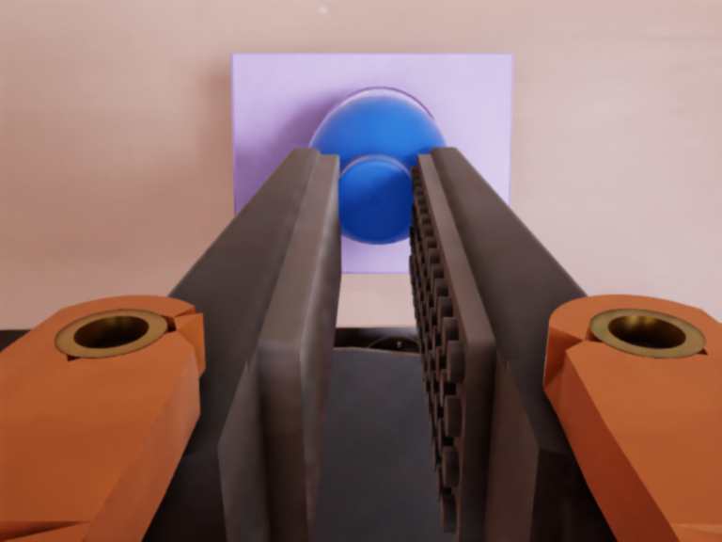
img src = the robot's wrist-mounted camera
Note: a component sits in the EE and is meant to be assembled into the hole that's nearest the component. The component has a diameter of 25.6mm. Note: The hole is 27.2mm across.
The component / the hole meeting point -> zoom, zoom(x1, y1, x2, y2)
zoom(260, 20, 500, 260)
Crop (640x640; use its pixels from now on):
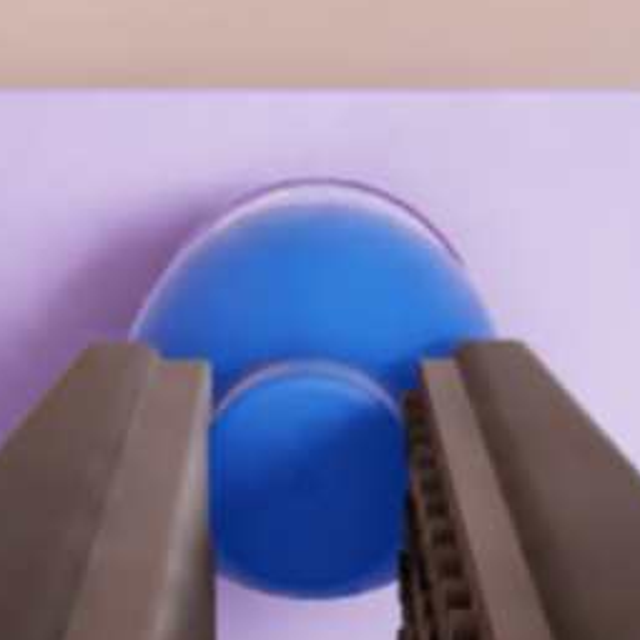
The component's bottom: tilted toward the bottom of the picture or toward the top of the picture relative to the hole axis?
up
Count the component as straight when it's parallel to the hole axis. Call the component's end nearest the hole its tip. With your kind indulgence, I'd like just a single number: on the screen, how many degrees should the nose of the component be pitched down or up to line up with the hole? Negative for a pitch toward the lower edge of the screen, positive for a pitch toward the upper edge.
-15°
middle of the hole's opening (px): (316, 349)
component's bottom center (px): (319, 341)
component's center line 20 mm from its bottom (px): (314, 400)
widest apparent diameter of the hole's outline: 341 px
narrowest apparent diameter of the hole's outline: 334 px
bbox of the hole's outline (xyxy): [148, 177, 484, 518]
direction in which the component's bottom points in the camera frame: [0.04, -0.36, 0.93]
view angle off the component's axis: 11 degrees
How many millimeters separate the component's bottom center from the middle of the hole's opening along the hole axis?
Can't tell exactly from nearly end-on: probably 0 to 11 mm. A look from the side would settle it.
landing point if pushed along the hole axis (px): (315, 348)
